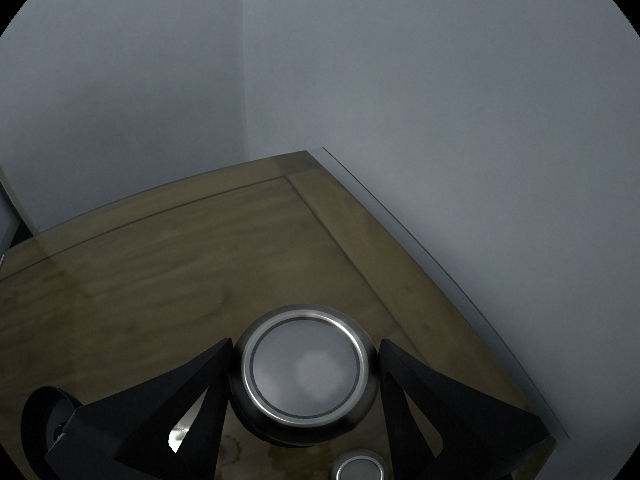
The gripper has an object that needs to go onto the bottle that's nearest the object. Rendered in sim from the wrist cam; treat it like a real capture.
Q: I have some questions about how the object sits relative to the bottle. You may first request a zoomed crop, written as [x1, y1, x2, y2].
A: [140, 210, 410, 480]
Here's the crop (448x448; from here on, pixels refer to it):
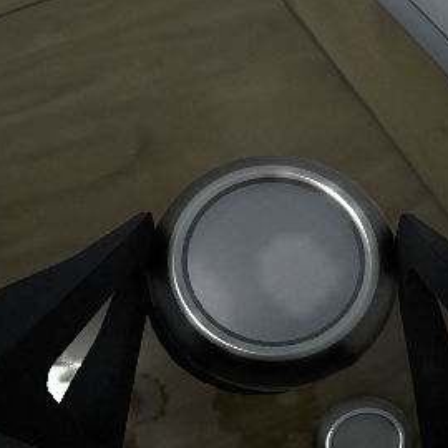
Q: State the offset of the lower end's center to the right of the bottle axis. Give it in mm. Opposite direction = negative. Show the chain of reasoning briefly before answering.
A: Lower end at [273, 270], bottle at [256, 284]
Gap along the axis ≈ 1.0 mm
Pushed straight on, it lands at [273, 271]
Its miss has a component of 16.5 px to the right
Scale that way ≈ 3.89 px/mm
Offset = 16.5 / 3.89 = 4.2 mm
Answer: 4.2
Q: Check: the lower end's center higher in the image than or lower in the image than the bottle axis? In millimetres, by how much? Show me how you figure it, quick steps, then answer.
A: Lower end at [273, 270], bottle at [256, 284]
Gap along the axis ≈ 1.0 mm
Pushed straight on, it lands at [273, 271]
Its miss has a component of 13.8 px toward the top of the picture
Scale that way ≈ 3.61 px/mm
Offset = 13.8 / 3.61 = 3.8 mm
Answer: Higher, 3.8 mm
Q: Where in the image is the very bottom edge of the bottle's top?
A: [252, 396]
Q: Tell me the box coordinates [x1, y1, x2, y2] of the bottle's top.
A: [142, 183, 370, 396]
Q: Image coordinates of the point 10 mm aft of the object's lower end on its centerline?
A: [273, 260]
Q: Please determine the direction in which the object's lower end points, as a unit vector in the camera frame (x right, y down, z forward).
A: [-0.05, 0.69, 0.72]
